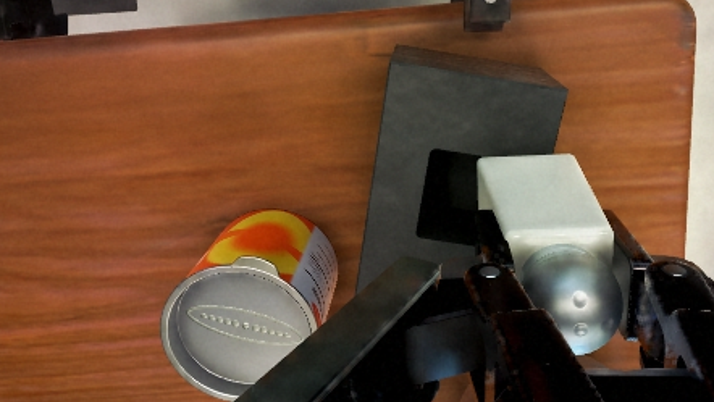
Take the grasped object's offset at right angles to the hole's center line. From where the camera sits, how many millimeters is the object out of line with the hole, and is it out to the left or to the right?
20.0 mm, to the right
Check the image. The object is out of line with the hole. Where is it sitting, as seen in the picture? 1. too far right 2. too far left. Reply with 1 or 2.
1
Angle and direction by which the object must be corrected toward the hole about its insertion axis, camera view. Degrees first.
12° clockwise
